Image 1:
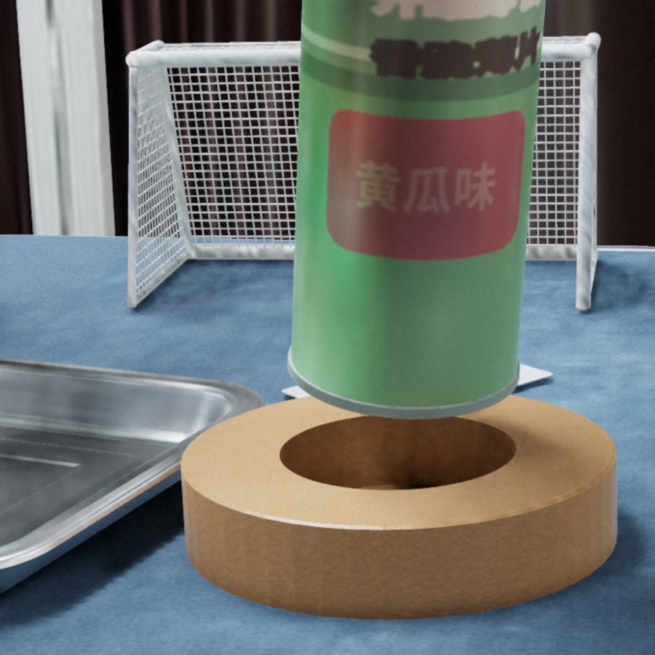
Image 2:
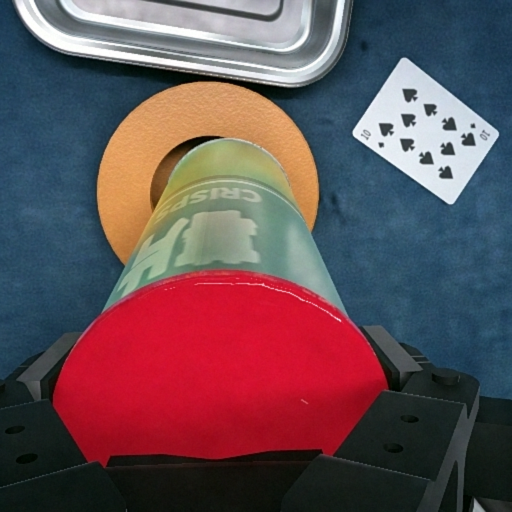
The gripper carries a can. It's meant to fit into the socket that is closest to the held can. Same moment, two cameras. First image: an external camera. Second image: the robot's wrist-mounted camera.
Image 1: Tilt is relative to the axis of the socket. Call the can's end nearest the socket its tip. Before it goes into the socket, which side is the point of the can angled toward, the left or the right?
It's angled toward the left.
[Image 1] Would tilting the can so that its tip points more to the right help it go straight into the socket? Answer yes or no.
yes
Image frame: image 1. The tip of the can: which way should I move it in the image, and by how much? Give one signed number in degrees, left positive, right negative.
-4°
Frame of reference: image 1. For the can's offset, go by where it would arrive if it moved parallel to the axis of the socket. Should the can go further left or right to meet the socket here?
left
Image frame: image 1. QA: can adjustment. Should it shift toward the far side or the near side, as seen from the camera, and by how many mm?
Near side, 7.5 mm
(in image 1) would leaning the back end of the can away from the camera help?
yes
